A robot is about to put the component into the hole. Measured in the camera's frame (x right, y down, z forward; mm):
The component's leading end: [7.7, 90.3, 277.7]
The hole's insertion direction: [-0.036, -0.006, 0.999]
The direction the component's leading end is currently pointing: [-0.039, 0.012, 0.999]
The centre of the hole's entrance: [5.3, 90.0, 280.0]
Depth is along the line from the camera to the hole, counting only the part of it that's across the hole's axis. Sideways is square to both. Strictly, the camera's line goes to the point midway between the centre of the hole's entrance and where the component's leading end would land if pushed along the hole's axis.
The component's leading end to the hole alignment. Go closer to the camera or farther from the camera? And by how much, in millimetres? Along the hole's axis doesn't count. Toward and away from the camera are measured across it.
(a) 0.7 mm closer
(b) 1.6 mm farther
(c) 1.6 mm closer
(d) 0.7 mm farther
a
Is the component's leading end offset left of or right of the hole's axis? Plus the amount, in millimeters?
2.2 mm right
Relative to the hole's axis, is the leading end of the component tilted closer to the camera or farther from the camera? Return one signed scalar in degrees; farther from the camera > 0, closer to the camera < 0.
1
